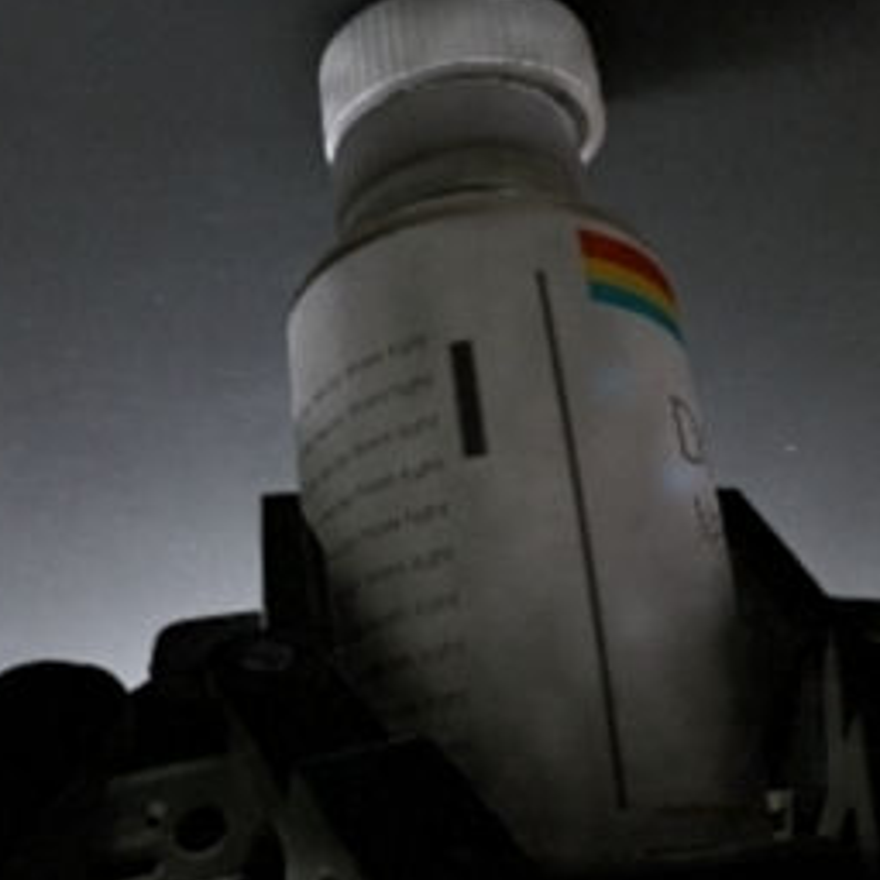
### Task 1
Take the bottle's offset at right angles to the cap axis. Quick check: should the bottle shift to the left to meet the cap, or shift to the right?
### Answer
It should shift to the right.

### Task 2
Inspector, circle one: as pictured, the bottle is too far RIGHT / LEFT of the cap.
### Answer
Left

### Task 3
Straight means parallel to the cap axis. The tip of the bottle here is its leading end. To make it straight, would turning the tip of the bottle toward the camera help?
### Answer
Yes

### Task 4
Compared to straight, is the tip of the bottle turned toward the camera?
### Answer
No

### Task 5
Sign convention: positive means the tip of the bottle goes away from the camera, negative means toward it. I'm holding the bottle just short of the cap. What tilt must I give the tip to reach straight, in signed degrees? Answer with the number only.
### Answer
-6
